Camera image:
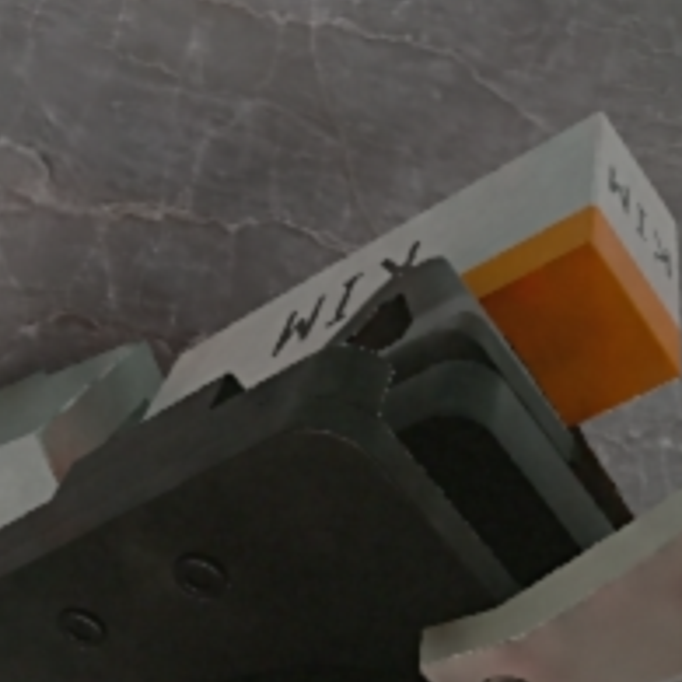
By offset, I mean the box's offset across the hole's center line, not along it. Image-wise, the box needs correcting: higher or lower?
Lower
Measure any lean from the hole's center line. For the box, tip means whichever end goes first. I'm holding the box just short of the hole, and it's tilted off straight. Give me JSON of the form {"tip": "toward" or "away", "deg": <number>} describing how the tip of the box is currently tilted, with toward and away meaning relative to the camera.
{"tip": "away", "deg": 21}
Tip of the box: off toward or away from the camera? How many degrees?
Away, 21°
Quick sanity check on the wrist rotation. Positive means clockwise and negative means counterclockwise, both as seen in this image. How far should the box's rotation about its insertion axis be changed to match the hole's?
15°
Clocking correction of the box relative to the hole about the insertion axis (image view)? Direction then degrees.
CW 15 deg
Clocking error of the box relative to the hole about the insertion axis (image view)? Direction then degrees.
CCW 15 deg
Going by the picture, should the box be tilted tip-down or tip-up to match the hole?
tip-up
